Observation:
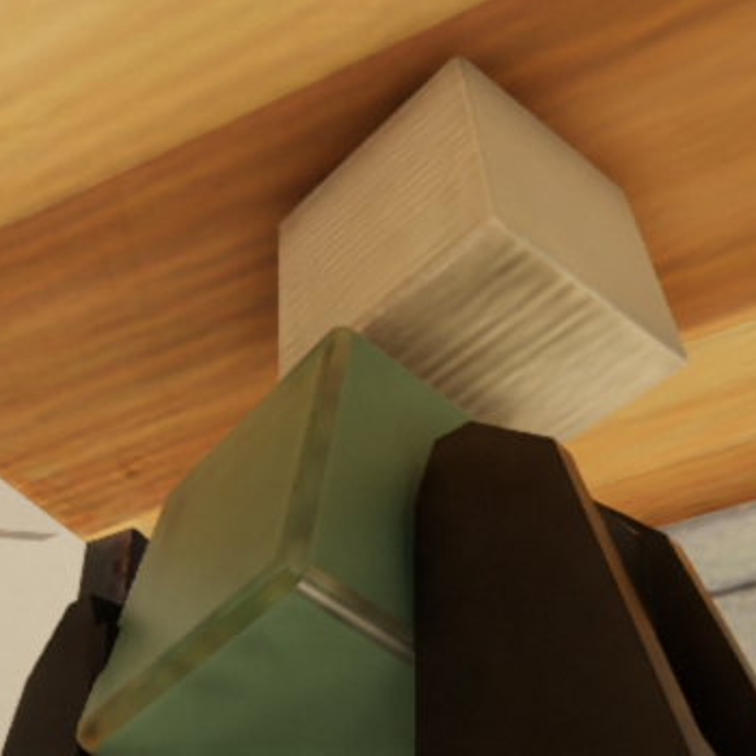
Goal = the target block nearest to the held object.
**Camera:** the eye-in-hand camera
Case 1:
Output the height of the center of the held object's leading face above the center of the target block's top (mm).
9.4 mm

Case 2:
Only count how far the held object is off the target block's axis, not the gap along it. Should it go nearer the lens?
Yes

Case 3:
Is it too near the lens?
No

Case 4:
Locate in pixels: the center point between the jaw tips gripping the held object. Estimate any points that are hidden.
[328, 575]

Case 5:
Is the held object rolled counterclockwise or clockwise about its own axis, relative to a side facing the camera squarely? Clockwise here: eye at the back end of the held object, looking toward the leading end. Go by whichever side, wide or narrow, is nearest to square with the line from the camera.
Clockwise

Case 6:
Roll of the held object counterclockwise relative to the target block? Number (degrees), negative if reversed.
4

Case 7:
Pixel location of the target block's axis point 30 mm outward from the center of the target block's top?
[537, 670]

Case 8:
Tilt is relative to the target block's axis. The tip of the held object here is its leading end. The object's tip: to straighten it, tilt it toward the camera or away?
Toward, by 13°.

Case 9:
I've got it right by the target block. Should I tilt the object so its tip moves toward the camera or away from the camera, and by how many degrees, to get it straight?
Tip toward the camera, 13°

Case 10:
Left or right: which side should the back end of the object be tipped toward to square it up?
Right

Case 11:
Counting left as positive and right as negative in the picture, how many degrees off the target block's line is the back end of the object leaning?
8°

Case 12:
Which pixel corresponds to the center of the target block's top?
[483, 385]

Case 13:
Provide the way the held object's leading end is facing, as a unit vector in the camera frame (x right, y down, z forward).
[0.14, -0.56, 0.81]

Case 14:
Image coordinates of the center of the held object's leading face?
[369, 493]

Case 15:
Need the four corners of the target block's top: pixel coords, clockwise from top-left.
[273, 402], [498, 221], [696, 368], [472, 505]

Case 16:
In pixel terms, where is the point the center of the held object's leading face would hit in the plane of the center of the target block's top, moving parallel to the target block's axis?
[364, 417]

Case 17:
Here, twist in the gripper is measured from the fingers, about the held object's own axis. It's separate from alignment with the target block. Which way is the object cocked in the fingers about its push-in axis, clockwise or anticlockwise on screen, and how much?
anticlockwise, 12°

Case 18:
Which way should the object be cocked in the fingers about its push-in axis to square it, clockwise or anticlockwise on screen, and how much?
clockwise, 12°

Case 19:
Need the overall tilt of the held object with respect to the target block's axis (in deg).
15 deg
